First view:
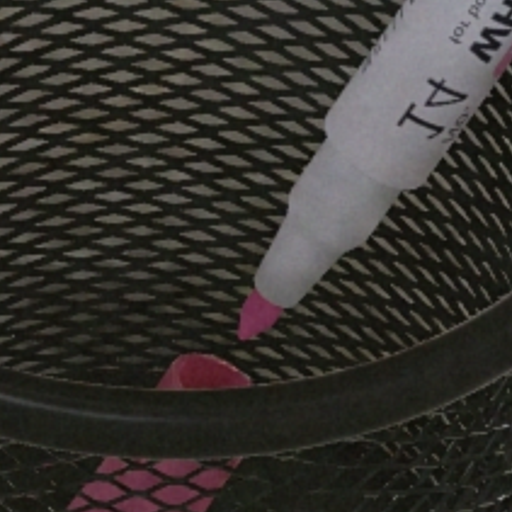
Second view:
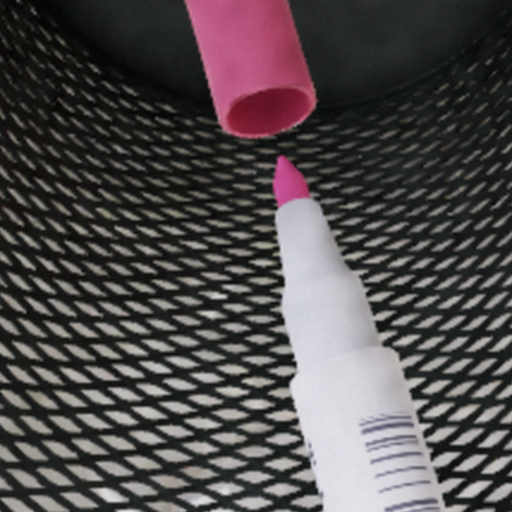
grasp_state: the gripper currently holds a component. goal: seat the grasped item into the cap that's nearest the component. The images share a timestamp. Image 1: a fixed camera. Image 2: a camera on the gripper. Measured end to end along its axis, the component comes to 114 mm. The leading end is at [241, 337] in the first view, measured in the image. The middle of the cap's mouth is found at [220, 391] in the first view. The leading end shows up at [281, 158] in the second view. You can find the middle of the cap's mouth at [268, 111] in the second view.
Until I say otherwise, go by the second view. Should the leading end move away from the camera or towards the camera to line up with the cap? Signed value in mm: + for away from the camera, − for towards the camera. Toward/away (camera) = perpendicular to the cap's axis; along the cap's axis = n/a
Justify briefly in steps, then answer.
The second view: leading end at [281, 158], cap at [268, 111]
The first view: leading end at [241, 337], cap at [220, 391]
Let g be the gap along the axis, d the offset away from the second view's camera, and s the offset to the right in the second view
s ≈ 0.0 mm
In the second view it looks 5.0 mm out along the axis: 0.87 g + 0.5 d = 5.0
In the first view it looks -1.4 mm across the axis (right is positive): 0.89 d - 0.46 s = -1.4
Solving: g = 6.7 mm, d = -1.6 mm
So: 1.6
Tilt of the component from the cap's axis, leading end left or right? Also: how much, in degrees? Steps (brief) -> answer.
Leading end at [281, 158]
30 mm back along its center line: [360, 426]
If it were straight, that would be at [358, 427]
The difference has a component of 2.0 px right
At about 10.6 px/mm, that's 2.0 / 10.6 = 0.2 mm
Its tail end leans asin(0.2 / 30) = 0° that way
So: 0°
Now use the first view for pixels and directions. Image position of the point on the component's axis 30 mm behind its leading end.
[407, 102]
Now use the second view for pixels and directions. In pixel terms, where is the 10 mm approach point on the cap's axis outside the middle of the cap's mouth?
[291, 191]
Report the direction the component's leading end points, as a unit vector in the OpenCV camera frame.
[-0.30, -0.85, 0.43]
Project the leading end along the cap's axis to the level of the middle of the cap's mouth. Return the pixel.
[266, 104]
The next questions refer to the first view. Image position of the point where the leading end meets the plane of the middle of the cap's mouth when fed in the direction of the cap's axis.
[206, 386]
